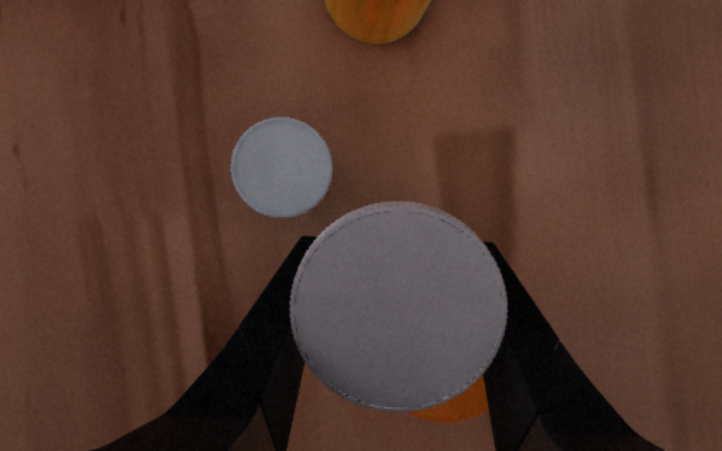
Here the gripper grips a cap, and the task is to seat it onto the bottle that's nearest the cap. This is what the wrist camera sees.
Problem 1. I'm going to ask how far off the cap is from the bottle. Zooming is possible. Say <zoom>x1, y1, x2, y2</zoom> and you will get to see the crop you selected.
<zoom>150, 31, 570, 451</zoom>
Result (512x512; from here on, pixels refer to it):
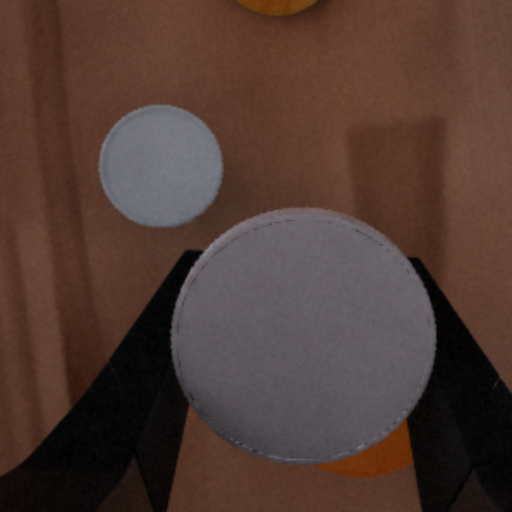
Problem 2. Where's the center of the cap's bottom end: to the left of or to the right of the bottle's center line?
left
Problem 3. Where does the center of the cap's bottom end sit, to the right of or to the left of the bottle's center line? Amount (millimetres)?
left, 16.6 mm
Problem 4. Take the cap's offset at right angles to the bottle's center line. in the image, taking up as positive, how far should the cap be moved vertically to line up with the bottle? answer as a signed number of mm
-13.9 mm
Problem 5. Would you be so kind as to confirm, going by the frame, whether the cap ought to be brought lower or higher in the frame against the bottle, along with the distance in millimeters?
Lower, 13.9 mm
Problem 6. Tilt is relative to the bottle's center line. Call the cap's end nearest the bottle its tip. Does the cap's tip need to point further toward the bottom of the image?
Yes
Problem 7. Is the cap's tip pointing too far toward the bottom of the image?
No
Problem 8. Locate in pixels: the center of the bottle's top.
[365, 381]
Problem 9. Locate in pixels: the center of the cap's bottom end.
[301, 332]
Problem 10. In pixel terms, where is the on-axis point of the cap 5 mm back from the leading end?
[302, 341]
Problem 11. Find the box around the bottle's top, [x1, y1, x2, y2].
[269, 285, 459, 477]
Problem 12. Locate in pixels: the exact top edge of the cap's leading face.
[302, 206]
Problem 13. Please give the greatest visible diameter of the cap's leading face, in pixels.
255 px
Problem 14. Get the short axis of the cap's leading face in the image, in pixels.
241 px
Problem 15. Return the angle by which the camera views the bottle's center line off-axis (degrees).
19 degrees
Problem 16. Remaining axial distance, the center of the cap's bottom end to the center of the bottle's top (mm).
19.6 mm
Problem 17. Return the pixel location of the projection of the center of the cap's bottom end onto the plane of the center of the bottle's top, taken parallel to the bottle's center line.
[288, 317]
